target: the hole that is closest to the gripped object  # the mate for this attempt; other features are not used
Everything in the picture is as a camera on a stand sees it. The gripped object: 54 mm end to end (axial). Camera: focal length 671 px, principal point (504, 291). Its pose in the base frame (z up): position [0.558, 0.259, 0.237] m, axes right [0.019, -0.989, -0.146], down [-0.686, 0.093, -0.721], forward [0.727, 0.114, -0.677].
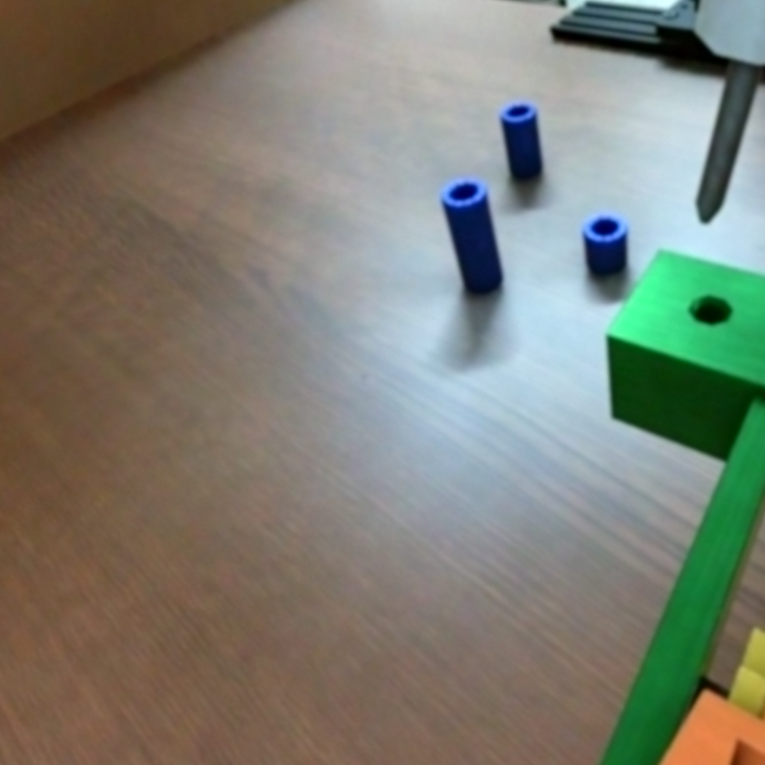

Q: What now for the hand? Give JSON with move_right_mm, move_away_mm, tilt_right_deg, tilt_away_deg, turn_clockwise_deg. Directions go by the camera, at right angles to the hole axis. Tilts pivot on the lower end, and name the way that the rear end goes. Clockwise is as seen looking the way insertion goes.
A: {"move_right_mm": 2.2, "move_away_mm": 5.8, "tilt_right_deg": -8, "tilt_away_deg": 2, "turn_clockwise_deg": 0}

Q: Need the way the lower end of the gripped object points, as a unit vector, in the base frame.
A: [0.07, 0.13, -0.99]

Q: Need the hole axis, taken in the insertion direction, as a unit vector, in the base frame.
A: [0.00, 0.00, -1.00]

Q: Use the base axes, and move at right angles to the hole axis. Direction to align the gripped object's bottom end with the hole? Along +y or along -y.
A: -y

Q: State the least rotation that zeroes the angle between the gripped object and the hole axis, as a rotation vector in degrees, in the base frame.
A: [-7, 4, 0]
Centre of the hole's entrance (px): (710, 310)
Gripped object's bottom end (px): (704, 222)
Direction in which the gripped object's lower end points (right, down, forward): [0.02, 0.67, 0.74]

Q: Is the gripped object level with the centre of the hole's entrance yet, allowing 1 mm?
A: No
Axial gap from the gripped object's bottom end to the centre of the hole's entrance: 0.0262 m
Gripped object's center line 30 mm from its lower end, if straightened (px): (716, 45)
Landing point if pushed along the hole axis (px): (696, 330)
